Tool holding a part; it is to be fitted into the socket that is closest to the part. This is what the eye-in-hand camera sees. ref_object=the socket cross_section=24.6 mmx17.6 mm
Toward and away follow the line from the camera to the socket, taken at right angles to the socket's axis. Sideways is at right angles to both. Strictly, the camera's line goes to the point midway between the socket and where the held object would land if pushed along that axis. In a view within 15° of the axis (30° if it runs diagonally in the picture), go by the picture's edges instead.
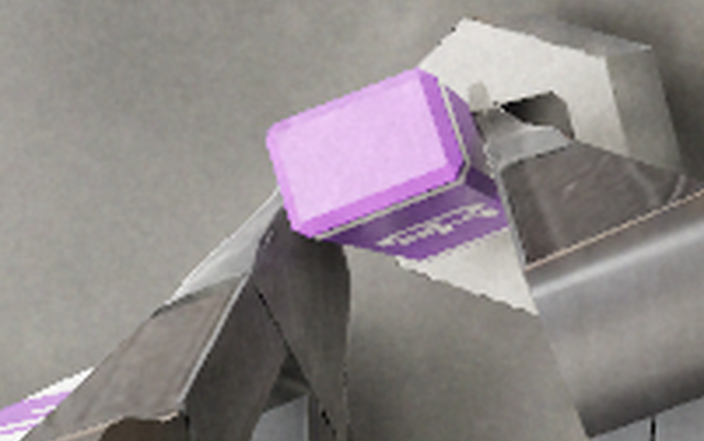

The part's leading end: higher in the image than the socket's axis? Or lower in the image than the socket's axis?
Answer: Lower
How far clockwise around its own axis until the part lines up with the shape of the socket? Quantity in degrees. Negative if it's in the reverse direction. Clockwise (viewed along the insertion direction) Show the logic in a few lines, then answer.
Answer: Across its leading end, its midline runs from [406, 224] to [529, 176]
Matched to the socket, that would run from [403, 215] to [532, 185]
So it's rolled about 8° counterclockwise
So: +8
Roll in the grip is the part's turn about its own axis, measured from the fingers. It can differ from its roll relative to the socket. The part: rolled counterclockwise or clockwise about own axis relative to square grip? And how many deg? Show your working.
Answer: Across its leading end, its midline runs from [406, 224] to [529, 176]
Square in the fingers, that would run from [405, 224] to [530, 176]
So it's rolled about 1° counterclockwise
So: 1° counterclockwise
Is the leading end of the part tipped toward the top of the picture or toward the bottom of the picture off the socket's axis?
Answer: Down
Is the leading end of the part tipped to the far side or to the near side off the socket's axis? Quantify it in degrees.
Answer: 10° to the far side
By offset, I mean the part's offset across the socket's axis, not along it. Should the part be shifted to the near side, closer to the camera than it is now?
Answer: Yes
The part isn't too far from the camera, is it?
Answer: Yes, it is.
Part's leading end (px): [467, 200]
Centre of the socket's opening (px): [500, 163]
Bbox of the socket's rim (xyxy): [413, 87, 591, 238]
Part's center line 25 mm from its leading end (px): [433, 184]
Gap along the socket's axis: 4.6 mm
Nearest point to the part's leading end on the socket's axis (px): [492, 167]
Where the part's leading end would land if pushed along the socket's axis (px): [476, 196]
